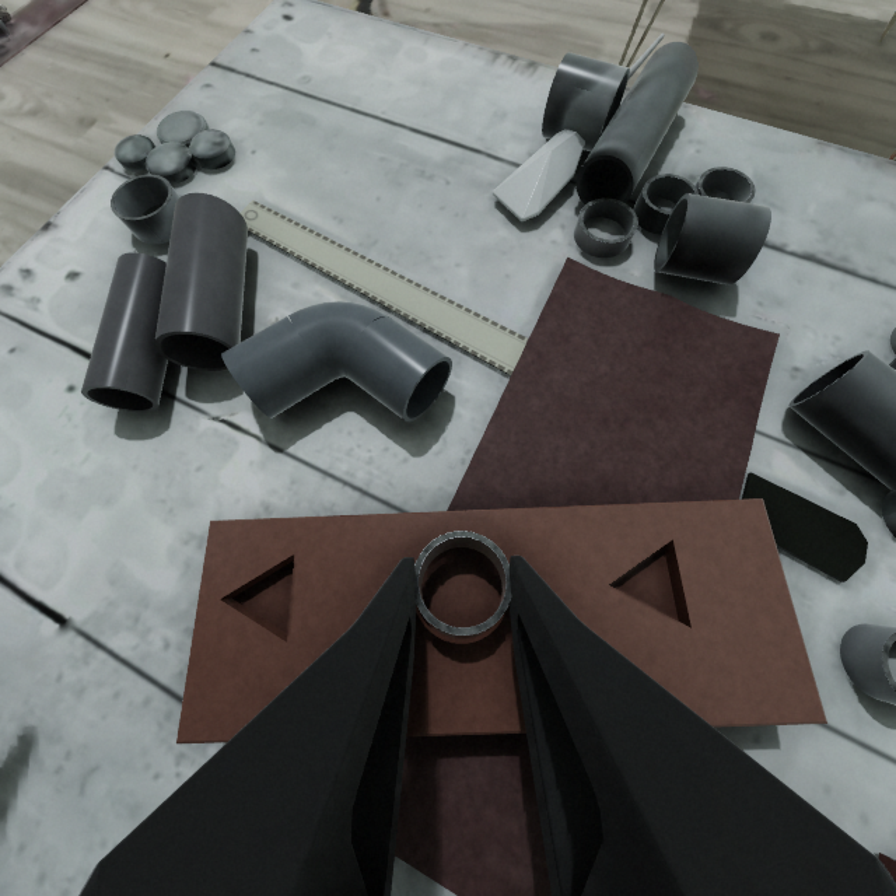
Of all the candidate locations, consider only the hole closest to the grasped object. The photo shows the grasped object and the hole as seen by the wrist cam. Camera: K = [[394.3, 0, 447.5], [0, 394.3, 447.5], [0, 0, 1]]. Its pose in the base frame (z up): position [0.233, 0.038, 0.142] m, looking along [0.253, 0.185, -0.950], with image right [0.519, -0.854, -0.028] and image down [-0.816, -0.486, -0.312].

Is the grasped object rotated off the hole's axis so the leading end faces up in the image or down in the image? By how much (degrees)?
Down, 11 degrees

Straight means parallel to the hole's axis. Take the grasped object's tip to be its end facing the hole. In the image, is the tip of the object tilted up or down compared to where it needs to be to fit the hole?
down

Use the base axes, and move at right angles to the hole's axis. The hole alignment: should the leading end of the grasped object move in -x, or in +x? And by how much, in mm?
-x, 1.0 mm

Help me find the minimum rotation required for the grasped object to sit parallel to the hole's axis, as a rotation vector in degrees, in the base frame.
[6, -10, 0]

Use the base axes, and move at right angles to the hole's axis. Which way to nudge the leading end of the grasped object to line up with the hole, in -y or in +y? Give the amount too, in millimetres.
-y, 0.3 mm

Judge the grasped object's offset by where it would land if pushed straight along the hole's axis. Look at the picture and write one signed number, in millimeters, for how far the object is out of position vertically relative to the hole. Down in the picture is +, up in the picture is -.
-1.0 mm

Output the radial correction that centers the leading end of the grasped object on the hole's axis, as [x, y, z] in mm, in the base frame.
[-1.0, -0.3, 0.0]

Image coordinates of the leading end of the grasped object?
(461, 587)

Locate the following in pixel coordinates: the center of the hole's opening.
(460, 590)

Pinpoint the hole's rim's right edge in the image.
(509, 590)

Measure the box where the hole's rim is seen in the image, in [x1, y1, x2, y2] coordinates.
[412, 541, 509, 643]

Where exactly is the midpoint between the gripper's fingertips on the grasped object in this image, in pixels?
(462, 573)

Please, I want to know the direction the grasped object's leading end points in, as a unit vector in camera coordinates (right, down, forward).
[0.02, 0.49, 0.87]

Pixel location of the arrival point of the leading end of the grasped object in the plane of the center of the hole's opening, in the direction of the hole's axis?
(461, 587)

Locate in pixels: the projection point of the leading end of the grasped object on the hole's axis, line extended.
(460, 590)
